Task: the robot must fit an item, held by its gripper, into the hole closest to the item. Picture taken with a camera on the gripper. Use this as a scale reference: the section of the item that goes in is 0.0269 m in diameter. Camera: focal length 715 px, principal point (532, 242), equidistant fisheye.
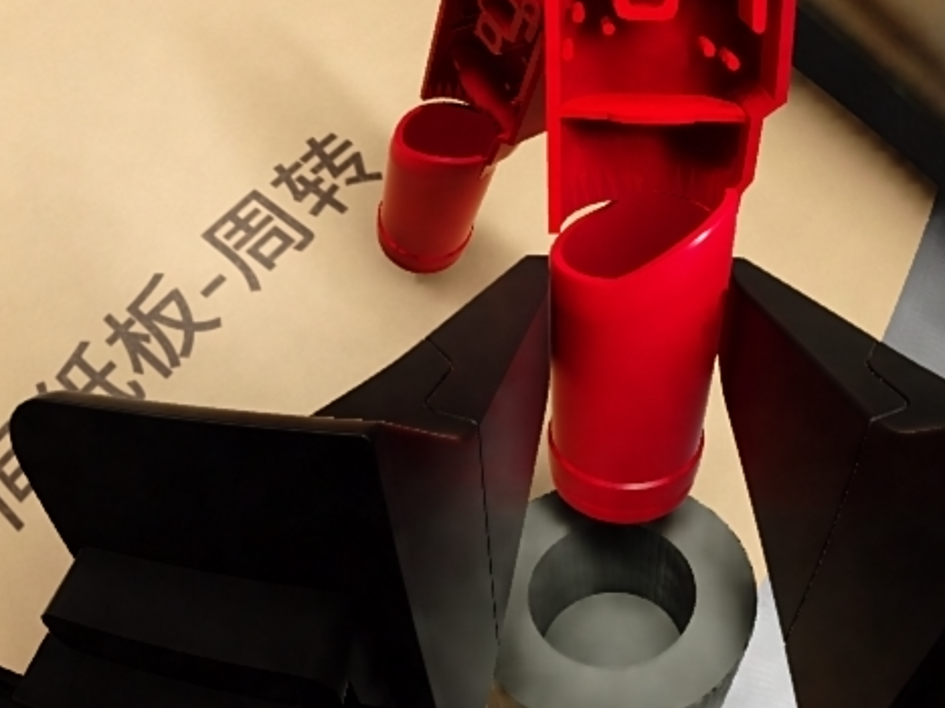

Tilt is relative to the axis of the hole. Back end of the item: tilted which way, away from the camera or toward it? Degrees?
Away from the camera, 6°
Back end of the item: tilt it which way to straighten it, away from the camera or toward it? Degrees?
Toward the camera, 6°
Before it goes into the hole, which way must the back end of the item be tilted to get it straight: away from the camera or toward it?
The back end must be tilted 6° toward the camera.
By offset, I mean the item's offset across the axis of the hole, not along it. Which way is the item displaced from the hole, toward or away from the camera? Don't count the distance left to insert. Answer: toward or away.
away
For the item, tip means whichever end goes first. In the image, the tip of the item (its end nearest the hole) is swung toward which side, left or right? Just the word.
left
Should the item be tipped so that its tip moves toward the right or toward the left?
Its tip should move toward the right.
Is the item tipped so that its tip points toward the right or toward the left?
Its tip points toward the left.
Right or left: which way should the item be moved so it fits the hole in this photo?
left
